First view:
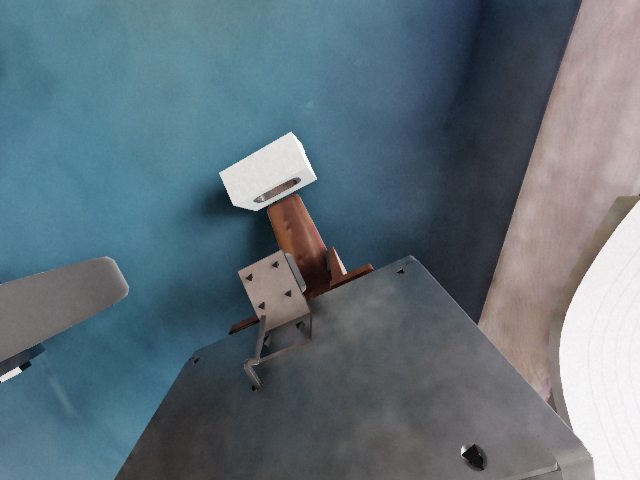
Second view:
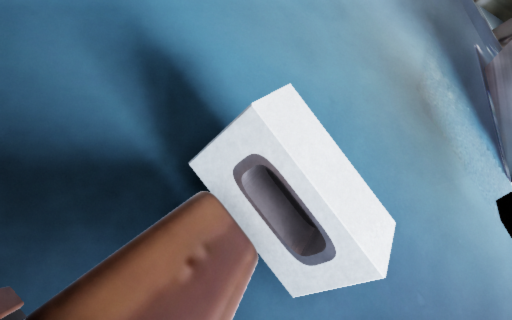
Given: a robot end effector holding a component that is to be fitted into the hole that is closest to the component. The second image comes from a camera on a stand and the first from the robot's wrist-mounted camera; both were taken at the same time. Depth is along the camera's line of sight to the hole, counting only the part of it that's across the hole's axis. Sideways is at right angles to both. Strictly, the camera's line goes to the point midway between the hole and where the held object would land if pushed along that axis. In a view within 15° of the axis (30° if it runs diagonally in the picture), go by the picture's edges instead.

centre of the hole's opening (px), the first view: [277, 190]
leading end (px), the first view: [282, 201]
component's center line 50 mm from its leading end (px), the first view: [301, 245]
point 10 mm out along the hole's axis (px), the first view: [282, 200]
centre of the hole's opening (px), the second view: [282, 212]
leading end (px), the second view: [227, 225]
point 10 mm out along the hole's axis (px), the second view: [269, 229]
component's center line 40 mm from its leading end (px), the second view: [164, 303]
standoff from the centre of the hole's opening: 3.2 mm
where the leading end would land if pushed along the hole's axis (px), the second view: [231, 221]
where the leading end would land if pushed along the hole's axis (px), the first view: [281, 198]
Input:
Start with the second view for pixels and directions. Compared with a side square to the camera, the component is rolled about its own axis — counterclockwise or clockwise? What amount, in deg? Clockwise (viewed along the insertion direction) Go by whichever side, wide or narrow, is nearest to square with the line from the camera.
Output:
clockwise, 16.6 degrees
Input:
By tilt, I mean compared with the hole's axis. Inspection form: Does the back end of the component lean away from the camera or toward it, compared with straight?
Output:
The back end leans 10.9° toward the camera.
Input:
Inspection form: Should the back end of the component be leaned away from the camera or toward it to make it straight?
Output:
The back end should be leaned 10.9° away from the camera.
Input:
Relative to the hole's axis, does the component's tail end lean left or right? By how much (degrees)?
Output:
right, 4.2 degrees
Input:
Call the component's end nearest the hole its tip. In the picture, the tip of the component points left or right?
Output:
left
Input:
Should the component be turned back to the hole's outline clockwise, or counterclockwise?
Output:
counterclockwise
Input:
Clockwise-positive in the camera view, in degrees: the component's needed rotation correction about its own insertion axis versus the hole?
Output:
-2.1°
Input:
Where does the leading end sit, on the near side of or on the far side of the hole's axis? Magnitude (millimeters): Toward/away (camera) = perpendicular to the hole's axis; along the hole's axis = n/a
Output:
far side, 22.5 mm
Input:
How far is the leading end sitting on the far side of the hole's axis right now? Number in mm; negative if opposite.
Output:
22.5
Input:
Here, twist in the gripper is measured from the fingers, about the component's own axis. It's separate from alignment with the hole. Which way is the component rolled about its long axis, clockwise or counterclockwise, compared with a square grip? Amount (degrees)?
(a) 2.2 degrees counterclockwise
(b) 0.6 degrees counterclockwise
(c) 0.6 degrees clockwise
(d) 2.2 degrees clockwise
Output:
d
